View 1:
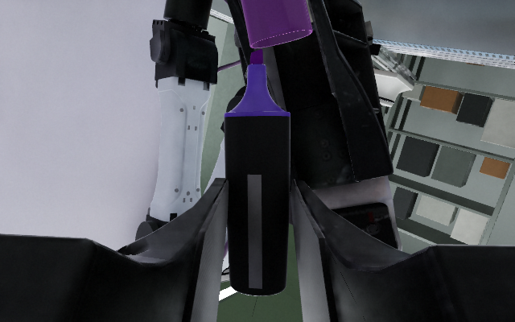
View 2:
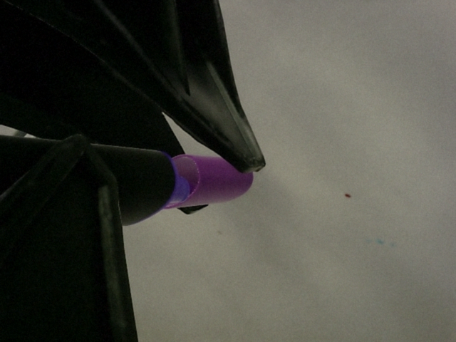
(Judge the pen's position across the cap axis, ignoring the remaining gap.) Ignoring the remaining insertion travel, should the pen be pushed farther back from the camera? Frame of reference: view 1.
Yes.
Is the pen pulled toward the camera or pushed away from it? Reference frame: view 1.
pulled
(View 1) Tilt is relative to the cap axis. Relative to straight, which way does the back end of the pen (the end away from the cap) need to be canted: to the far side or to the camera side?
Far side
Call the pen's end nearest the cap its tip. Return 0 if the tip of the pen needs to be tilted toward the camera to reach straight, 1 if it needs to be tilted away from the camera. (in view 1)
0
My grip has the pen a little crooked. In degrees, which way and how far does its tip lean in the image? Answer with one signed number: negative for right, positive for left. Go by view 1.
-12°
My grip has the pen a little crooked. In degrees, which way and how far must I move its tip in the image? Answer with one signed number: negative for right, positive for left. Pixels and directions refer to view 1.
12°
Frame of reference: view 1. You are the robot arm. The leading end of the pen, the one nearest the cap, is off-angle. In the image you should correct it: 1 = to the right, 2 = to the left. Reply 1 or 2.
2
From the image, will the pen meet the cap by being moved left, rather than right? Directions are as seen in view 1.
No
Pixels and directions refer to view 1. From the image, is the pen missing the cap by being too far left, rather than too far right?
Yes
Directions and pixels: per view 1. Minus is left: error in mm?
-10.7 mm
